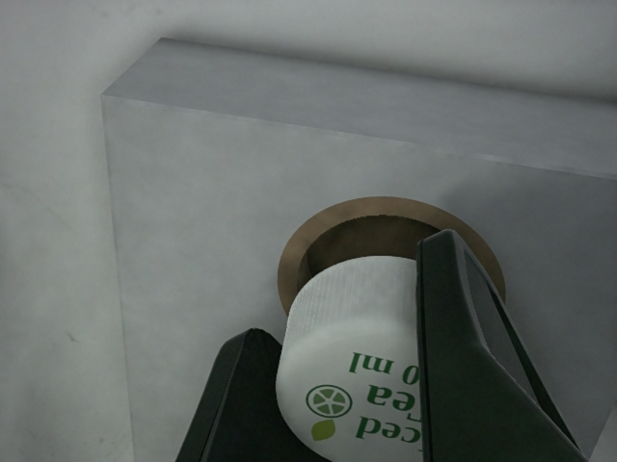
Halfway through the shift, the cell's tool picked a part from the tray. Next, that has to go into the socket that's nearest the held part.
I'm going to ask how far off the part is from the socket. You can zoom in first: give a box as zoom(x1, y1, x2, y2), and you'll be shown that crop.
zoom(267, 90, 617, 440)
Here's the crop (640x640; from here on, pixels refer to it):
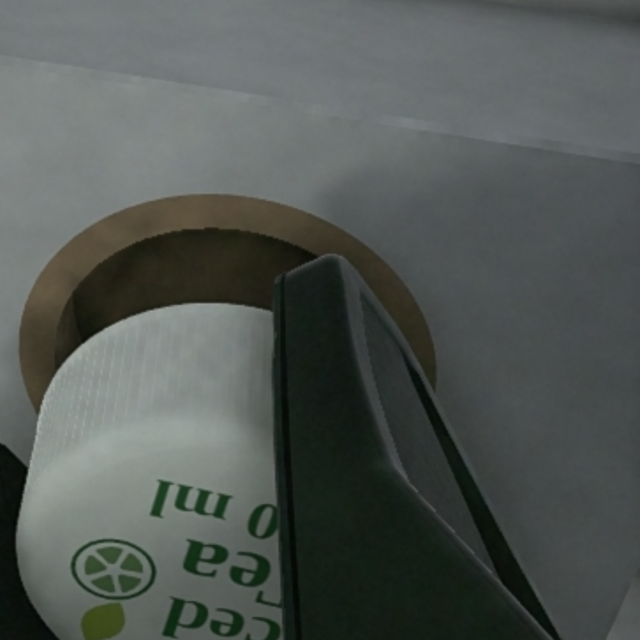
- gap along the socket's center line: 1.04 cm
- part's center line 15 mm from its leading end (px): (206, 577)
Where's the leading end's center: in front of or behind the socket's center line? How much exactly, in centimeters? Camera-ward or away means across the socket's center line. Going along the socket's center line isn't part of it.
in front, 0.01 cm
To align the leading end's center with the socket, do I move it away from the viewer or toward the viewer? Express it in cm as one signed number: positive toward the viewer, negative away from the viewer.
-0.01
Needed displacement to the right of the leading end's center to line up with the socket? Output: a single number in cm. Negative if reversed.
-0.04
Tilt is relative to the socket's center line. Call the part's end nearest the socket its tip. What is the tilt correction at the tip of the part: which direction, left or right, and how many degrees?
Right, 3°
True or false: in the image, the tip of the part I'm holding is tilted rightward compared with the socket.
False
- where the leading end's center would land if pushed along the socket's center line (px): (226, 373)
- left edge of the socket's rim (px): (54, 345)
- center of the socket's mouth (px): (221, 373)
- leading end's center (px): (214, 448)
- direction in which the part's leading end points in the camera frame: [0.13, -0.54, 0.83]
